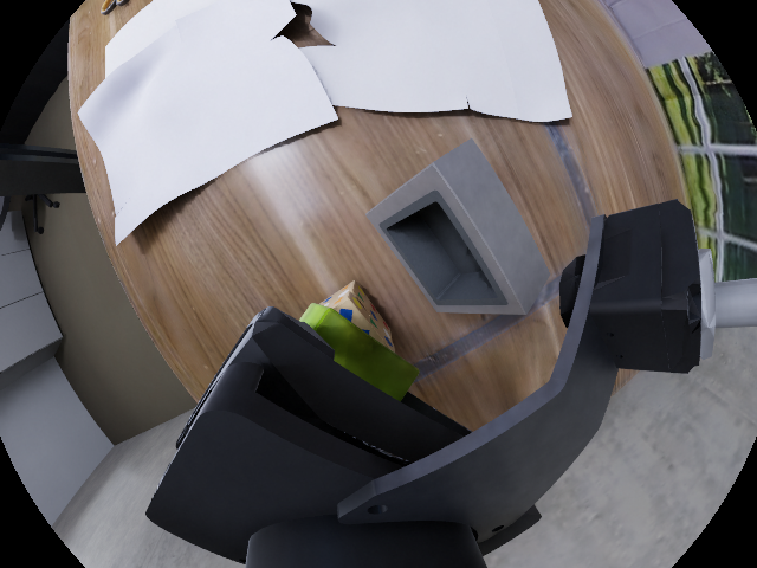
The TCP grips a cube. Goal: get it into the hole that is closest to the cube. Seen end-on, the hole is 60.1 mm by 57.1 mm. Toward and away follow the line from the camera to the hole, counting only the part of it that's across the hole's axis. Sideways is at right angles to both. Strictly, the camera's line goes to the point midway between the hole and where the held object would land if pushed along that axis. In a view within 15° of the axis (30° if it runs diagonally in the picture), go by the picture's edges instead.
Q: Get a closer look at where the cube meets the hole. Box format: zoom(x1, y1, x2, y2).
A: zoom(280, 150, 580, 450)
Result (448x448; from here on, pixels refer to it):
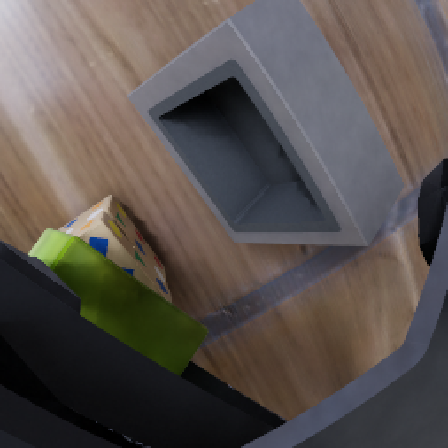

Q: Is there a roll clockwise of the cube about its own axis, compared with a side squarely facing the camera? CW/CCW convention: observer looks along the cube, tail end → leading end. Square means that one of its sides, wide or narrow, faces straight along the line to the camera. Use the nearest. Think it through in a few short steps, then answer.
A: Across its leading end, its midline runs from [59, 229] to [177, 313]
Square to the camera, that would run from [58, 230] to [185, 316]
So it's rolled about 20° clockwise
Answer: yes

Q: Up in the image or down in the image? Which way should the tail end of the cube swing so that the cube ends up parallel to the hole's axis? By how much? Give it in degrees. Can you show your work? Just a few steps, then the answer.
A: Leading end at [121, 274]
10 mm back along its center line: [105, 296]
If it were straight, that would be at [101, 292]
The difference has a component of 5.9 px down in the image
At about 2.76 px/mm, that's 5.9 / 2.76 = 2.1 mm
Its tail end leans asin(2.1 / 10) = 12° that way, so its leading end points up in the image
Answer: 12 deg up

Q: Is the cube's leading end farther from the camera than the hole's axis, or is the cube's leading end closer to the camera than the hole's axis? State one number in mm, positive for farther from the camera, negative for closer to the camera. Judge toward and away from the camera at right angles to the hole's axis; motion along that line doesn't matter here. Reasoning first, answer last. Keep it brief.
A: Leading end at [121, 274], hole at [235, 163]
Gap along the axis ≈ 58.2 mm
Pushed straight in, it lands at [221, 177]
Its miss has a component of 19.2 px farther from the camera
Scale that way ≈ 1.29 px/mm
Offset = 19.2 / 1.29 = 14.9 mm
Answer: 14.9

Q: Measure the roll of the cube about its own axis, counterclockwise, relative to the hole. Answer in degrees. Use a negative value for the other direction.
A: -1

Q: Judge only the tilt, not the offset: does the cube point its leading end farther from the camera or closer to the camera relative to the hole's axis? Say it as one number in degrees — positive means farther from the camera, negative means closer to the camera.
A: -7

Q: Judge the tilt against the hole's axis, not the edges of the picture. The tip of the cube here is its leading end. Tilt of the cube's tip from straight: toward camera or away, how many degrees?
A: Toward, 7°
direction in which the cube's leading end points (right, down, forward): [0.55, -0.80, 0.24]
